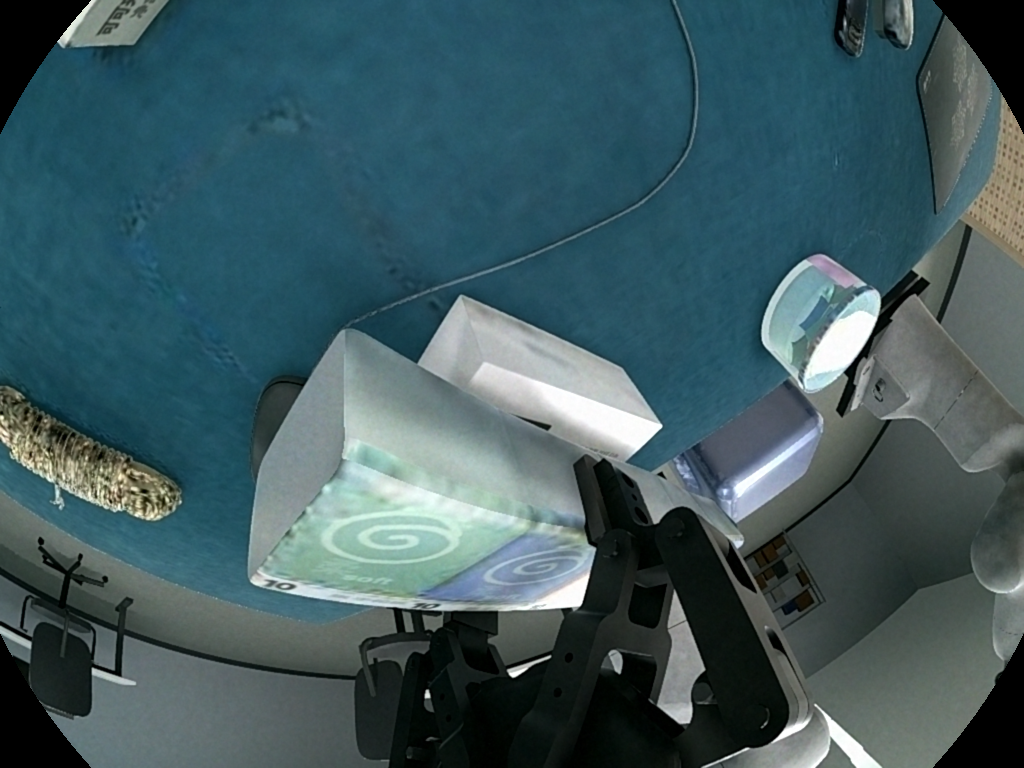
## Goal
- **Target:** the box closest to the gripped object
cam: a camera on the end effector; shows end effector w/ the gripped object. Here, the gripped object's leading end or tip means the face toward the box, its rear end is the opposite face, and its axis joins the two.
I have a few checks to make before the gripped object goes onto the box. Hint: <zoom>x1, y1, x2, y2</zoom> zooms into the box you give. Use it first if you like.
<zoom>250, 158, 860, 768</zoom>
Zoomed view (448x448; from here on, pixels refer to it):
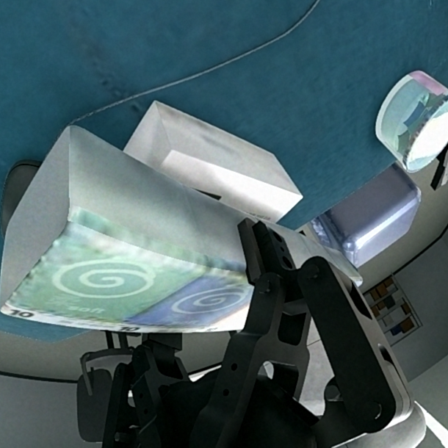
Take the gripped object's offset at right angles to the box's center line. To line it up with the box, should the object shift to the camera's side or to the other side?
the camera's side
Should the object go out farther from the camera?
No
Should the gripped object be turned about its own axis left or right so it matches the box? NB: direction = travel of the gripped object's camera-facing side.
left
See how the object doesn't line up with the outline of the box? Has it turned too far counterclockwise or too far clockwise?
clockwise
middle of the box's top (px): [225, 208]
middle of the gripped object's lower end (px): [236, 249]
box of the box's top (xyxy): [122, 149, 303, 241]
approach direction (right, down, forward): [-0.27, -0.66, 0.70]
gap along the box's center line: 26.6 mm
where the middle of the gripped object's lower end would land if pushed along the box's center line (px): [223, 219]
